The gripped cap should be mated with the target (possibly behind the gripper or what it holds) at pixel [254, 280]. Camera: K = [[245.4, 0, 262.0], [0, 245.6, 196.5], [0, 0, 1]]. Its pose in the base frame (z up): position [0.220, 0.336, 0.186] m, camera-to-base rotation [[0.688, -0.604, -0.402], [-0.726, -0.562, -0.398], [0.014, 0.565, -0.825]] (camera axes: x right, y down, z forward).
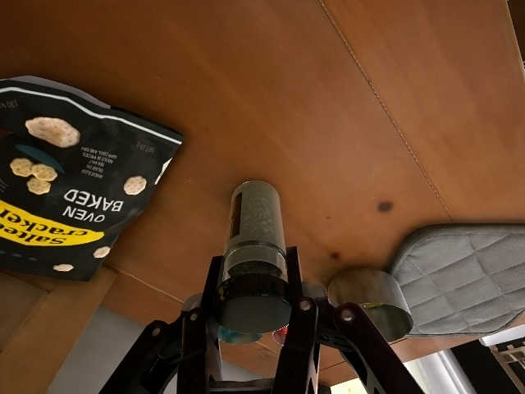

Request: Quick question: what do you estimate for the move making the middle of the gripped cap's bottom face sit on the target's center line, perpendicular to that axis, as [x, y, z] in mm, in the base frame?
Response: [-2.1, -1.9, 0.0]
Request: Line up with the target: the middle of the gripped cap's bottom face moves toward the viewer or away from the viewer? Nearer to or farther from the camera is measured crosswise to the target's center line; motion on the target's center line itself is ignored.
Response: away
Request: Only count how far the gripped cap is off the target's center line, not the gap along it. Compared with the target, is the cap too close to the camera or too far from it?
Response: Too close
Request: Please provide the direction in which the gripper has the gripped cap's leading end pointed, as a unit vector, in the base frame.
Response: [0.05, 0.05, -1.00]
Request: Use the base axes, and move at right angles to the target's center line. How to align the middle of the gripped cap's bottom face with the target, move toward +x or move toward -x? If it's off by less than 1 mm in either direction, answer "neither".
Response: -x
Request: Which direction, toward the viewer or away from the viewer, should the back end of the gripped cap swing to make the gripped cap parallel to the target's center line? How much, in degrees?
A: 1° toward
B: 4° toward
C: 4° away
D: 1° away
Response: B
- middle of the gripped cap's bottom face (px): (254, 295)
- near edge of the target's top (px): (255, 258)
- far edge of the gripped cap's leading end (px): (254, 313)
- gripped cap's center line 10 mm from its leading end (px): (254, 312)
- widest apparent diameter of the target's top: 64 px
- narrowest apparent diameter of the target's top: 40 px
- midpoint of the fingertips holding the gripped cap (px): (257, 259)
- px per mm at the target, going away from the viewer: 1.0
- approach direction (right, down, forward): [-0.01, -0.57, 0.82]
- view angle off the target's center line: 53°
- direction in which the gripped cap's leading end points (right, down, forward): [-0.02, -0.63, 0.78]
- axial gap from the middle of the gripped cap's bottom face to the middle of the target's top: 11.8 mm
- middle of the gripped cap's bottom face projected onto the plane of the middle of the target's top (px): (254, 278)
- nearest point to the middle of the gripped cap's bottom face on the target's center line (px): (254, 298)
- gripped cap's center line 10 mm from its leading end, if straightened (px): (254, 311)
